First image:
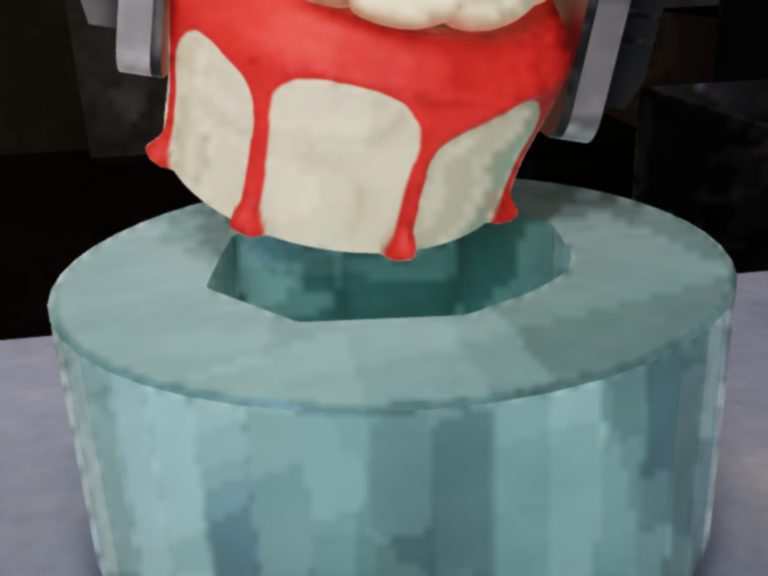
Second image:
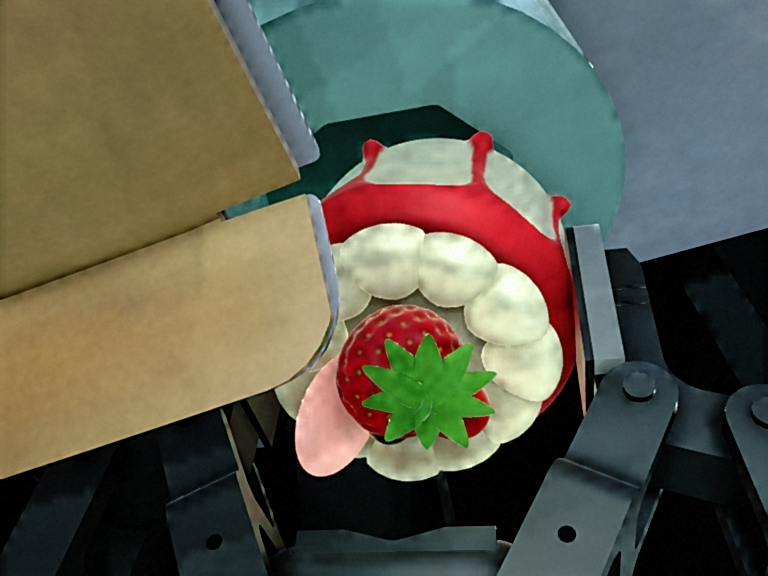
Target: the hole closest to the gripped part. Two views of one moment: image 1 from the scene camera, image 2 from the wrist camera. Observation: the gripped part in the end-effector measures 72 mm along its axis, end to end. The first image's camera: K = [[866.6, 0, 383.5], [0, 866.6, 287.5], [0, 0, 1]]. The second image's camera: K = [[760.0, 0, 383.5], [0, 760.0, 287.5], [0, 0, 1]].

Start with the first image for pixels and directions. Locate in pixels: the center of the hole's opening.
(389, 250)
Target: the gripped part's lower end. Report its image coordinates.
(342, 149)
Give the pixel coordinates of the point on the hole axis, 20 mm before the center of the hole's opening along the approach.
(384, 147)
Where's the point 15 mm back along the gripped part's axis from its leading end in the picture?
(356, 73)
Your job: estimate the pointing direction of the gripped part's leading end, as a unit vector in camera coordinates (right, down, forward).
[-0.20, 0.77, 0.60]
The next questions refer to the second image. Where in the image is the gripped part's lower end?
(433, 268)
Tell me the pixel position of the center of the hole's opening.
(390, 226)
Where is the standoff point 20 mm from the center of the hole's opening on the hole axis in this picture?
(401, 278)
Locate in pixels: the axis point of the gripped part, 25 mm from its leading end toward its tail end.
(423, 321)
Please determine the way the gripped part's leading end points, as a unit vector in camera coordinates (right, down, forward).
[0.14, -0.48, 0.87]
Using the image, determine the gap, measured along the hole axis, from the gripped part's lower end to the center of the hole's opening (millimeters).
20
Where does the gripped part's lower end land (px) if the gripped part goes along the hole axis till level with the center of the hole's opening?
(419, 215)
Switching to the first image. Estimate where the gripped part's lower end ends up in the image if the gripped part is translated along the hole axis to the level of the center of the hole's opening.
(348, 254)
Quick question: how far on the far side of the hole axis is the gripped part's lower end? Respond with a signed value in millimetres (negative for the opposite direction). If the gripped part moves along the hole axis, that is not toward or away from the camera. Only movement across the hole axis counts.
-2
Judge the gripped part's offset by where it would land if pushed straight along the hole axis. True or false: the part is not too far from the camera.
True
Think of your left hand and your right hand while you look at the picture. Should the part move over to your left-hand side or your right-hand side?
It should move over to the right-hand side.
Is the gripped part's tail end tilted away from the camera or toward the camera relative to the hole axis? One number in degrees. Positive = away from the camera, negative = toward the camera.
-18
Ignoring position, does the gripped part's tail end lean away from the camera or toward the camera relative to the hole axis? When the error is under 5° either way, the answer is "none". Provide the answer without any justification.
toward
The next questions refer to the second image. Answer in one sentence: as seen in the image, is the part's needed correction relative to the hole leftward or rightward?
Its needed correction is leftward.
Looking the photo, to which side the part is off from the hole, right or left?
Right
